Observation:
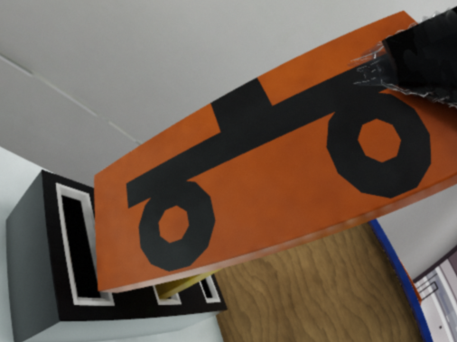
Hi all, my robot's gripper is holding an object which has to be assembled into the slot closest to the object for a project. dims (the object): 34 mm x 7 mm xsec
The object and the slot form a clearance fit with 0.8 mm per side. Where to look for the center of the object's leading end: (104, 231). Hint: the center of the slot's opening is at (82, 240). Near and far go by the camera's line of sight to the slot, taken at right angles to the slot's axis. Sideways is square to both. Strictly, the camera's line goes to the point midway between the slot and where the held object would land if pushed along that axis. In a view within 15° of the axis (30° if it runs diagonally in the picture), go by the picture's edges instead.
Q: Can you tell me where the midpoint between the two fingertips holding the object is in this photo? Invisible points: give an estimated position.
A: (399, 87)
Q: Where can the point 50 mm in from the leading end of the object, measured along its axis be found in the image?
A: (283, 151)
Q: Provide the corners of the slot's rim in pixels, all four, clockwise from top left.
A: (60, 188), (86, 196), (108, 299), (78, 298)
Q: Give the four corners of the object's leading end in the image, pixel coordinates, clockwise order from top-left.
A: (93, 175), (110, 182), (117, 293), (97, 291)
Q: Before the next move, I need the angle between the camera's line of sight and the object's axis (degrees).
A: 45°
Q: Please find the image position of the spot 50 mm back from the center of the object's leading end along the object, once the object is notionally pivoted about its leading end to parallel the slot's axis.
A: (256, 107)
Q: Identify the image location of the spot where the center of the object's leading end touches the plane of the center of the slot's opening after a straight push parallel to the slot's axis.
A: (84, 247)
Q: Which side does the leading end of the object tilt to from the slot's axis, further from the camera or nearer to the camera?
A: Further
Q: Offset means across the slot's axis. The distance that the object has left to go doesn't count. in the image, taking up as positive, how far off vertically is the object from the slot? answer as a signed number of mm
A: -2.2 mm
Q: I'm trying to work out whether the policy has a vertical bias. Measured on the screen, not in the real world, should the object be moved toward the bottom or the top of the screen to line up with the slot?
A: Top
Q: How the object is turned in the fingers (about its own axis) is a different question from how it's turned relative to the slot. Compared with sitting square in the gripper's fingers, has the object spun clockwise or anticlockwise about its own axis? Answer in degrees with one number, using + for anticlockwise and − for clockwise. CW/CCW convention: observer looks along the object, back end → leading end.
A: -1
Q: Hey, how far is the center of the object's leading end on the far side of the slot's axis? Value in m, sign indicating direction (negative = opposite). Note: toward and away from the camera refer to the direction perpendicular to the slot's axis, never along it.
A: -0.0014
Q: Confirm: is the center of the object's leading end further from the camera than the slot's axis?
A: No
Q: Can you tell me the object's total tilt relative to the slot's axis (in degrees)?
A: 14°
